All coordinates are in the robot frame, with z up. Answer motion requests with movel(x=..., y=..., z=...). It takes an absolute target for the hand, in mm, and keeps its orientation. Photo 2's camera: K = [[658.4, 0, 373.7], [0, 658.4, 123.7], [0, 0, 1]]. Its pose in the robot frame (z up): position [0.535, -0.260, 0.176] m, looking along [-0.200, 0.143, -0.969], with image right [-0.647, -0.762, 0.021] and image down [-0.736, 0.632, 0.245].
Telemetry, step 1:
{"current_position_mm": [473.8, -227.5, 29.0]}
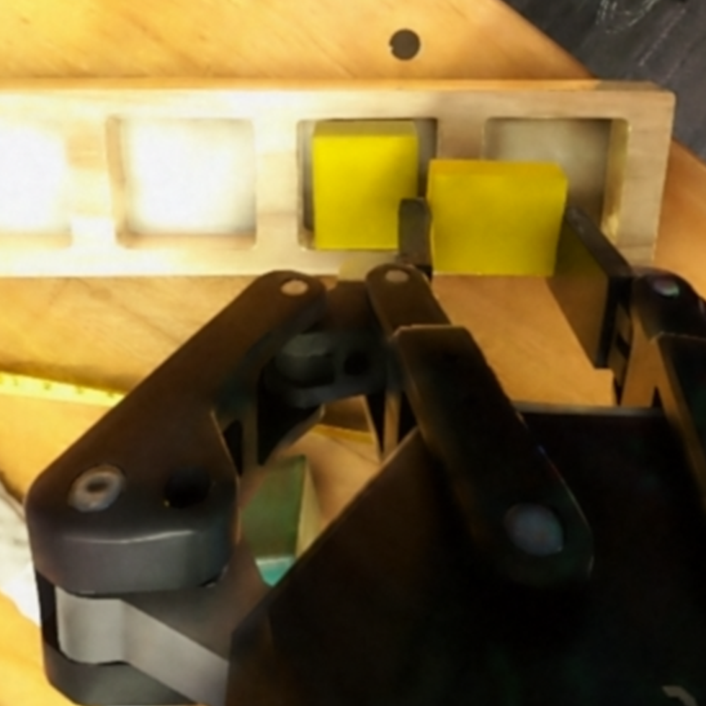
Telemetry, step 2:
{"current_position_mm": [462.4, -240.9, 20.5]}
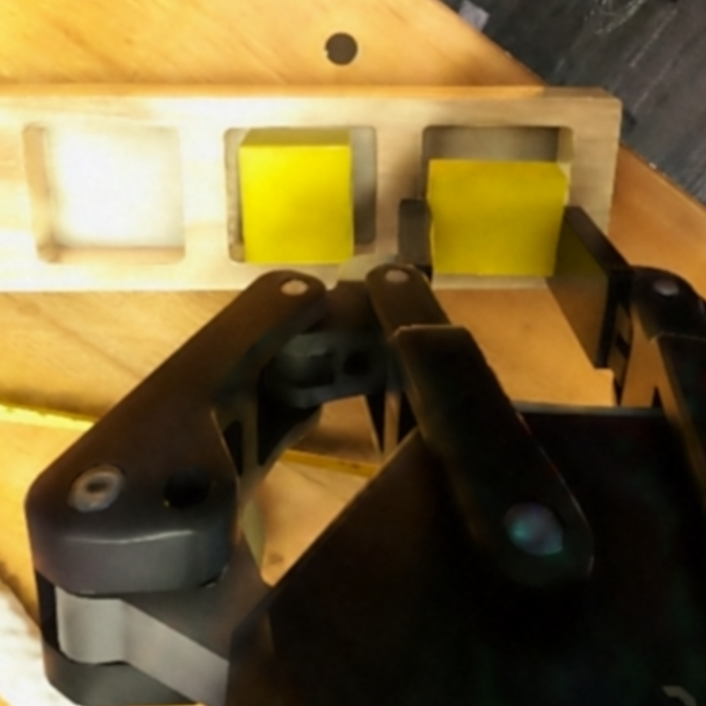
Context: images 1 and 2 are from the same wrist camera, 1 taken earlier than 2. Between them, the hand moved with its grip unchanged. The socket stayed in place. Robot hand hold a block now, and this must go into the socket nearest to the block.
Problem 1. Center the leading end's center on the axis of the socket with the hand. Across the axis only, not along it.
movel(x=461.6, y=-243.6, z=20.5)
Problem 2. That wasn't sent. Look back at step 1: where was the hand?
[473.8, -227.5, 29.0]
